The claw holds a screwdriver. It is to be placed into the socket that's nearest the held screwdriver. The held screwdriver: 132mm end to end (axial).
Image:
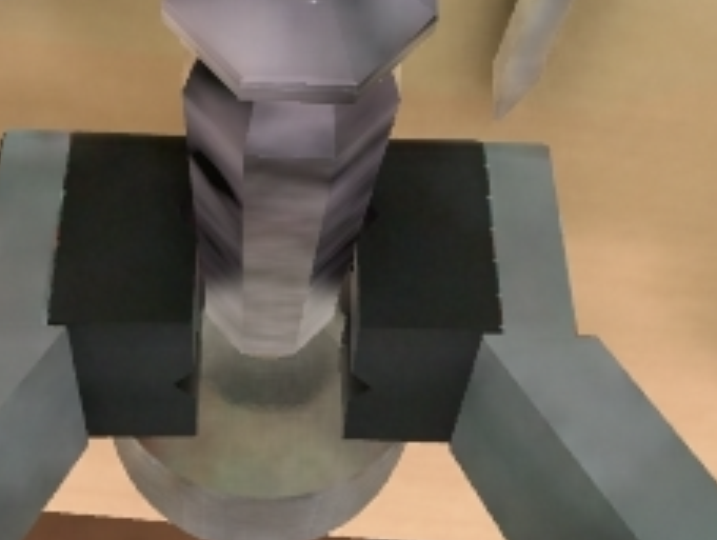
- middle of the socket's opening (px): (267, 322)
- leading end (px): (268, 306)
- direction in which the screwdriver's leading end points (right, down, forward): [-0.06, 0.36, 0.93]
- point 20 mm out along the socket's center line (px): (276, 241)
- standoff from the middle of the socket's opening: 3.3 mm
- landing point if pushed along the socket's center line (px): (267, 318)
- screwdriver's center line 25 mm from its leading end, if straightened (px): (279, 196)
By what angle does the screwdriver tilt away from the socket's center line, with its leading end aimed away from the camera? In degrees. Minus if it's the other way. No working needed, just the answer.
8
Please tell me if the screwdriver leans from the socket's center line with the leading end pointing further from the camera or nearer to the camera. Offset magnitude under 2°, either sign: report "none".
further
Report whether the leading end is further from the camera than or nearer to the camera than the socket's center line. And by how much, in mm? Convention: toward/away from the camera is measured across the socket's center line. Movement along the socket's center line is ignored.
further, 0.4 mm
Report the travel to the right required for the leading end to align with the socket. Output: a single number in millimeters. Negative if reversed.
0.1
